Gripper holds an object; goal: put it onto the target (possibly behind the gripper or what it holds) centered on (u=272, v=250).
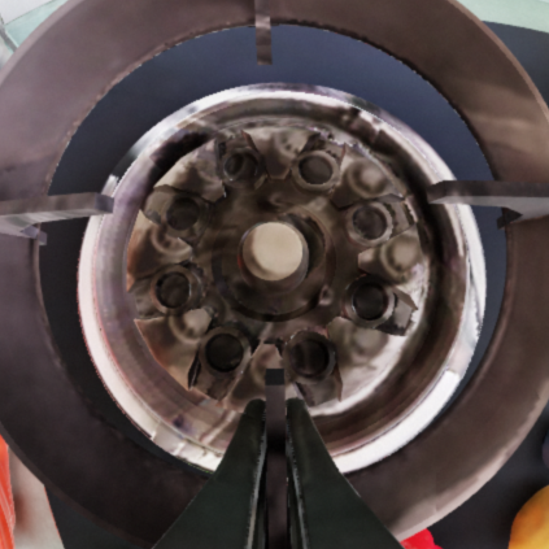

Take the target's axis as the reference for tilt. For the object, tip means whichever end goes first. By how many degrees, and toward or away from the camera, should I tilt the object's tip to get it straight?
6 degrees, toward the camera.
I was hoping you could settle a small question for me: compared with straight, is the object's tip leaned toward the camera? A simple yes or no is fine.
No
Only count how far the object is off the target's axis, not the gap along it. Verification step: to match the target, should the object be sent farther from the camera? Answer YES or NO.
NO
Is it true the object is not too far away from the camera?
No
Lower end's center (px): (271, 229)
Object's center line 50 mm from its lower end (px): (269, 186)
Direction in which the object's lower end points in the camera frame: [0.04, 0.15, 0.99]
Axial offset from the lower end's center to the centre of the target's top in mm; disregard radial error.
Hard to tell from nearly end-on: about 6 to 22 mm. A look from the side would help.
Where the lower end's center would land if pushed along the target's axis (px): (272, 241)
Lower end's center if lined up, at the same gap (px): (271, 240)
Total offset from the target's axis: 4.5 mm
